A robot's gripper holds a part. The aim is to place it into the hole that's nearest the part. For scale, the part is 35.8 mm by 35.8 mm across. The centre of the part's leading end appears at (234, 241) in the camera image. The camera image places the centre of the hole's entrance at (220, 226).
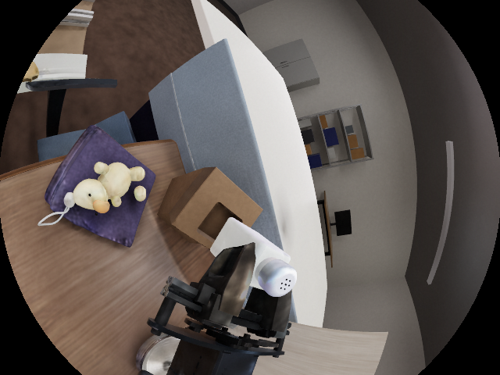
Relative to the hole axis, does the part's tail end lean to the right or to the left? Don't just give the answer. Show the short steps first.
Leading end at (234, 241)
50 mm back along its center line: (262, 265)
If it were straight, that would be at (265, 267)
The difference has a component of 3.3 px to the left
At about 1.33 px/mm, that's 3.3 / 1.33 = 2.5 mm
Its tail end leans asin(2.5 / 50) = 3° that way, so its leading end points to the right
Answer: Left

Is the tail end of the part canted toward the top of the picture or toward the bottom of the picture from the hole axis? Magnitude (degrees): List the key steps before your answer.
Leading end at (234, 241)
50 mm back along its center line: (262, 265)
If it were straight, that would be at (265, 267)
The difference has a component of 2.4 px toward the top of the picture
At about 1.24 px/mm, that's 2.4 / 1.24 = 1.9 mm
Its tail end leans asin(1.9 / 50) = 2° that way, so its leading end points toward the bottom of the picture
Answer: Up, 2 degrees

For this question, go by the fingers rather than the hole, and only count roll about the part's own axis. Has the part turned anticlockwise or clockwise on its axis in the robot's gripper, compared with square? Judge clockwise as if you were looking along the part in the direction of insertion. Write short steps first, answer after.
Across its leading end, its midline runs from (224, 257) to (244, 225)
Square in the fingers, that would run from (222, 256) to (246, 226)
So it's rolled about 7° anticlockwise
Answer: Anticlockwise

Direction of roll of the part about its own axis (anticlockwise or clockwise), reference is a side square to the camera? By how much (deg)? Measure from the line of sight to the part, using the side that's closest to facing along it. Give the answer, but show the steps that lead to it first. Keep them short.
Across its leading end, its midline runs from (224, 257) to (244, 225)
Square to the camera, that would run from (221, 255) to (247, 227)
So it's rolled about 13° anticlockwise
Answer: Anticlockwise, 13 degrees

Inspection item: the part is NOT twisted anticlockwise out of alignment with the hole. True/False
False

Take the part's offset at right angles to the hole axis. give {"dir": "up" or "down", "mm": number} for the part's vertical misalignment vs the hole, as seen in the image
{"dir": "down", "mm": 6.2}

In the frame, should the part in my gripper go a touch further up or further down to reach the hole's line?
up
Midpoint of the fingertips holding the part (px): (259, 258)
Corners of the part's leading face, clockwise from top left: (229, 215), (258, 233), (239, 263), (208, 249)
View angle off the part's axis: 29 degrees
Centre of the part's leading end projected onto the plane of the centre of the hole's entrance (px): (223, 231)
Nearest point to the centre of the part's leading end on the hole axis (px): (231, 235)
